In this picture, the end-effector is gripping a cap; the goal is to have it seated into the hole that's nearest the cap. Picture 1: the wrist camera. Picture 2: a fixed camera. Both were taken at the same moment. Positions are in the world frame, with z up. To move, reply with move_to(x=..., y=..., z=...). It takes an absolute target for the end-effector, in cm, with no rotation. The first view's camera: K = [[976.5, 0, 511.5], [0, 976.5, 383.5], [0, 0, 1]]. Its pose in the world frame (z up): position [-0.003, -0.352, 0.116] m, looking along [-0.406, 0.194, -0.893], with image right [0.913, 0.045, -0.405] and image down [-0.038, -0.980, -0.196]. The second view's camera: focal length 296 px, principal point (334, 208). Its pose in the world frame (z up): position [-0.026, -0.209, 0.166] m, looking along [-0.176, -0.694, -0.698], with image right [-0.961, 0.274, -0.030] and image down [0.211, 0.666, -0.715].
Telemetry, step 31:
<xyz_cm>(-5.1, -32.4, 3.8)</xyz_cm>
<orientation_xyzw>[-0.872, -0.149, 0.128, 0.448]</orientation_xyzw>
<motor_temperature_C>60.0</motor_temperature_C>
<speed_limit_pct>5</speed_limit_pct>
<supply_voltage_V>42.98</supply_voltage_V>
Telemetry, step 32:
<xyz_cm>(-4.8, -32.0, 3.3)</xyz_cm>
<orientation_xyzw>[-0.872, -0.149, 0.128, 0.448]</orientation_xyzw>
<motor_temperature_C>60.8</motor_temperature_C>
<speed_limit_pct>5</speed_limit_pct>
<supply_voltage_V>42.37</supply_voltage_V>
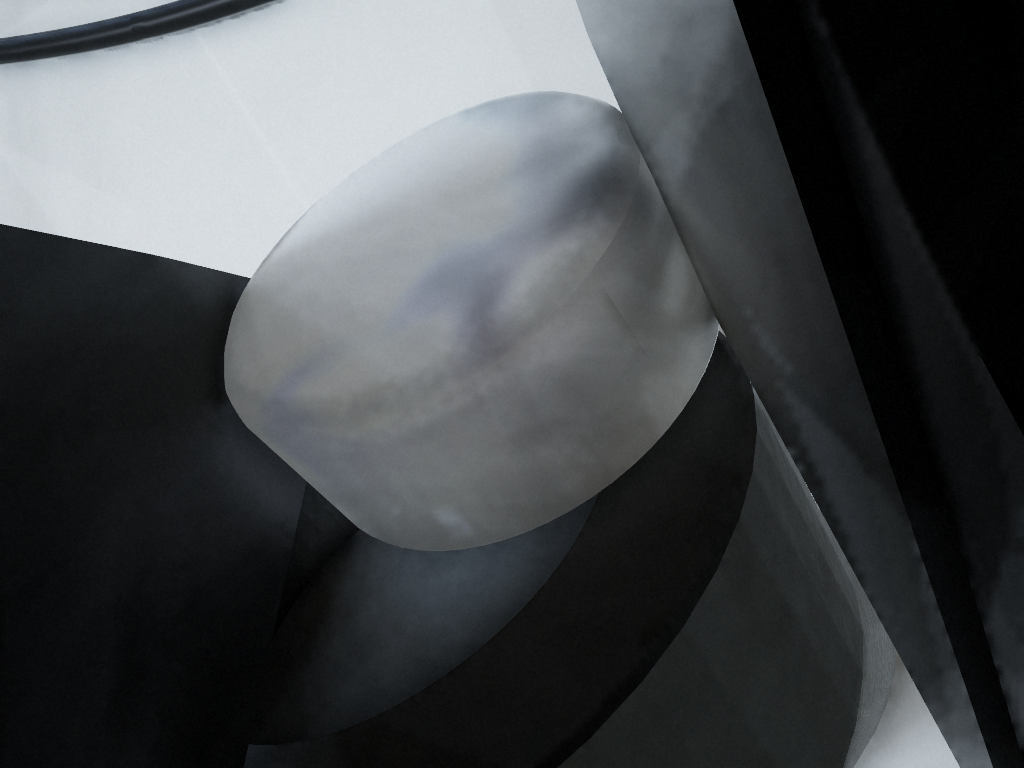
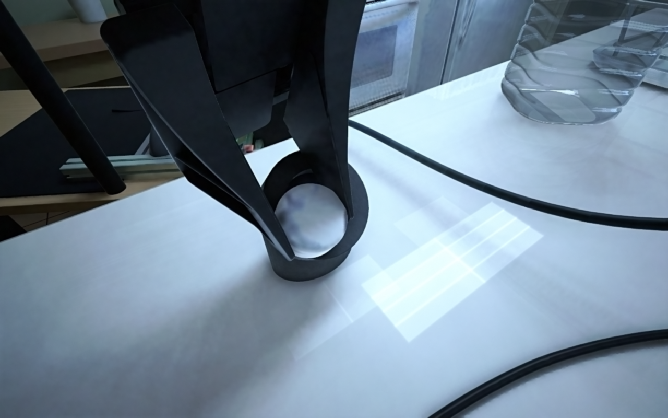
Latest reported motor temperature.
60.8 C
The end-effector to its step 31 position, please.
move_to(x=-5.1, y=-32.4, z=3.8)
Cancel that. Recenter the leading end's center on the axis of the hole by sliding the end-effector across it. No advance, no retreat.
move_to(x=-6.1, y=-33.2, z=3.9)
